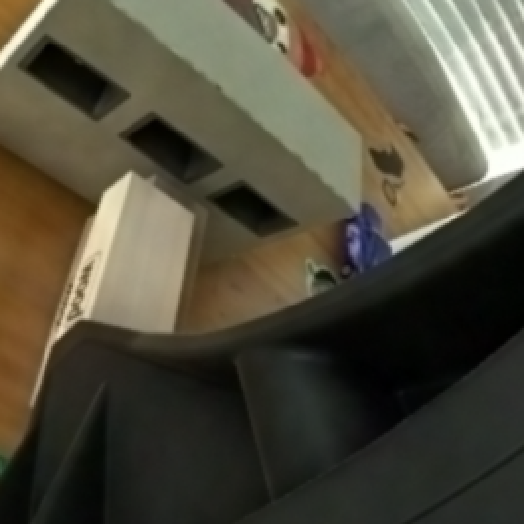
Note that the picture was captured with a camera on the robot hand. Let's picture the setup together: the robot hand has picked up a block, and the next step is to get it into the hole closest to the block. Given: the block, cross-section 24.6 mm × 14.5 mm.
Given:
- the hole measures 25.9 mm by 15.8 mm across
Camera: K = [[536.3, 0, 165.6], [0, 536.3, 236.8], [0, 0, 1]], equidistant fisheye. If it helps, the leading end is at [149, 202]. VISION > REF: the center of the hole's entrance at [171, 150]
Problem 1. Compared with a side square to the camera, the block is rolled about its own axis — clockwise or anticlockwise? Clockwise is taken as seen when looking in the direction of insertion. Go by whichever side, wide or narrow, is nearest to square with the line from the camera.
Clockwise
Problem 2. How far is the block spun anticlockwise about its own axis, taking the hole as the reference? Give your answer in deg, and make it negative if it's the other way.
2
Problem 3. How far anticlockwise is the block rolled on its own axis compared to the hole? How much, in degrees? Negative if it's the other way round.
2
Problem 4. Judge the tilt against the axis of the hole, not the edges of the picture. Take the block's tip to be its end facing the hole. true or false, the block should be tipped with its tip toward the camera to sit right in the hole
true
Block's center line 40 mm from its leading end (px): [120, 319]
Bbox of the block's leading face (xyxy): [103, 168, 196, 233]
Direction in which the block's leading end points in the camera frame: [0.17, -0.77, 0.61]
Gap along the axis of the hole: 21.2 mm
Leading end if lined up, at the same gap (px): [155, 204]
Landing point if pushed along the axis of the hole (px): [165, 149]
